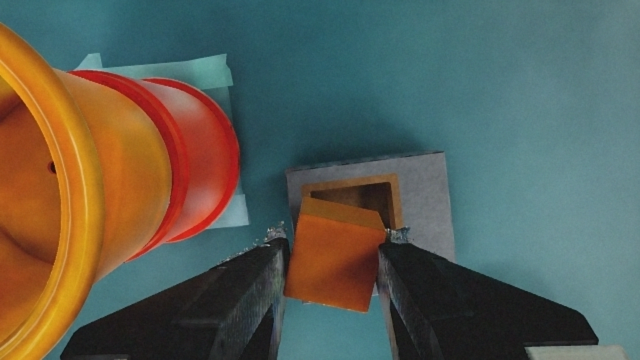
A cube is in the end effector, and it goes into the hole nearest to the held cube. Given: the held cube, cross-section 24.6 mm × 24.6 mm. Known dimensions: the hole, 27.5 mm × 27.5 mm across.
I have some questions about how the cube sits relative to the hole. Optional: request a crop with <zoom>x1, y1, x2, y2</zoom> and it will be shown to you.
<zoom>200, 110, 450, 360</zoom>
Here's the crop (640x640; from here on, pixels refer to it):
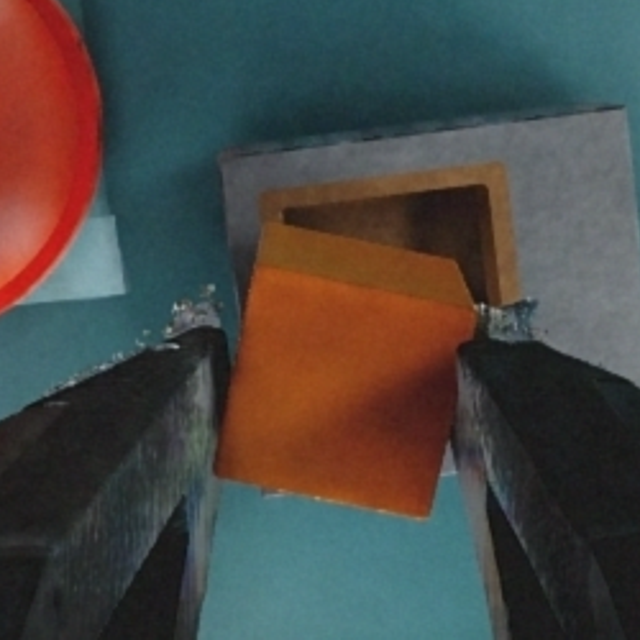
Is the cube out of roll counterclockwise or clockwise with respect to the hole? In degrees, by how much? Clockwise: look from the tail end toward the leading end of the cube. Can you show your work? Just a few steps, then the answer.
Across its leading end, its midline runs from [244, 312] to [435, 352]
Matched to the hole, that would run from [243, 344] to [437, 321]
So it's rolled about 19° clockwise
So: clockwise, 19°
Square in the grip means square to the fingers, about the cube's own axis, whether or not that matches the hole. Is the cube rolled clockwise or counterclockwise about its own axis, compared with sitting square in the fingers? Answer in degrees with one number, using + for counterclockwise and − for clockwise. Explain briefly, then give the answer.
Across its leading end, its midline runs from [244, 312] to [435, 352]
Square in the fingers, that would run from [242, 337] to [437, 328]
So it's rolled about 15° clockwise
So: -15
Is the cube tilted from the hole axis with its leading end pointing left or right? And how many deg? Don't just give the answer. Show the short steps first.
Leading end at [340, 332]
20 mm back along its center line: [342, 381]
If it were straight, that would be at [345, 366]
The difference has a component of 2.6 px left
At about 8.97 px/mm, that's 2.6 / 8.97 = 0.3 mm
Its tail end leans asin(0.3 / 20) = 1° that way, so its leading end points right
So: right, 1°
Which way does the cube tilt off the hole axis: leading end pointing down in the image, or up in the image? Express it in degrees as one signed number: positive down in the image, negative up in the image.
-5
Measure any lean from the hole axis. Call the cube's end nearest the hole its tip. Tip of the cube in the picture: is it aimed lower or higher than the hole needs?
higher
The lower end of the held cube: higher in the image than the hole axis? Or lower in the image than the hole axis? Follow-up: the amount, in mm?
lower, 3.0 mm
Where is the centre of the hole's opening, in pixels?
[395, 299]
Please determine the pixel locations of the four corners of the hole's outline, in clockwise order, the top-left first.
[278, 209], [487, 182], [511, 388], [305, 414]
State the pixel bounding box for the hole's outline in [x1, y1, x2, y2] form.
[278, 182, 511, 414]
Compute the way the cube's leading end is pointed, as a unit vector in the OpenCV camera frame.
[0.01, -0.16, 0.99]
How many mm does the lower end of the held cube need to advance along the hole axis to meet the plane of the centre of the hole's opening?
Unclear when looking along the axis: roughly 0 to 19 mm. A look from the side would settle it.
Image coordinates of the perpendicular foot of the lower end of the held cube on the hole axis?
[400, 309]
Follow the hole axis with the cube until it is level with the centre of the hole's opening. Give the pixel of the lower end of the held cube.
[338, 321]
